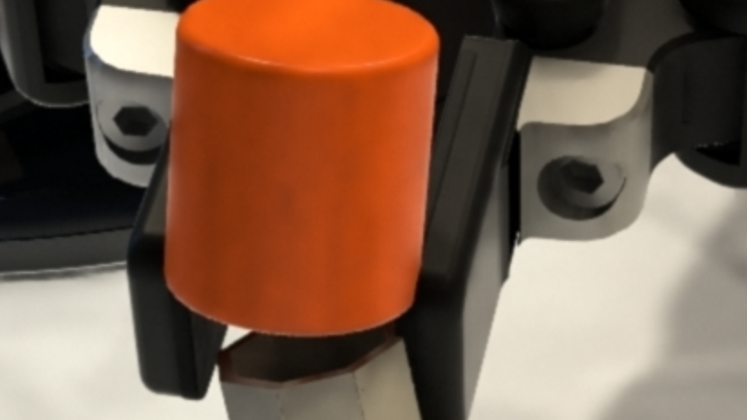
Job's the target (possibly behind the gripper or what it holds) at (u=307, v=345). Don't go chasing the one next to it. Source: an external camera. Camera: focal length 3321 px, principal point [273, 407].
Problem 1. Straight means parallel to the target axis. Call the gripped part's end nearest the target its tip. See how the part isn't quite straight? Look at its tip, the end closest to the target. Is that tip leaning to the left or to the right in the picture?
Left
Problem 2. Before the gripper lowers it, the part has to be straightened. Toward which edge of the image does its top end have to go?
Left
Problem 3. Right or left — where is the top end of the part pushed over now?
It is pushed over to the right.
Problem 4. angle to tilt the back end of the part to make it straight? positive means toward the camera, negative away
-3°
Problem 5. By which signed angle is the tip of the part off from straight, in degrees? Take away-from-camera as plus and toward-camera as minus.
+3°
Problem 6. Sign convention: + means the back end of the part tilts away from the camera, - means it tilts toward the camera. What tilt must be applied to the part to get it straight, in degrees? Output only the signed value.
+3
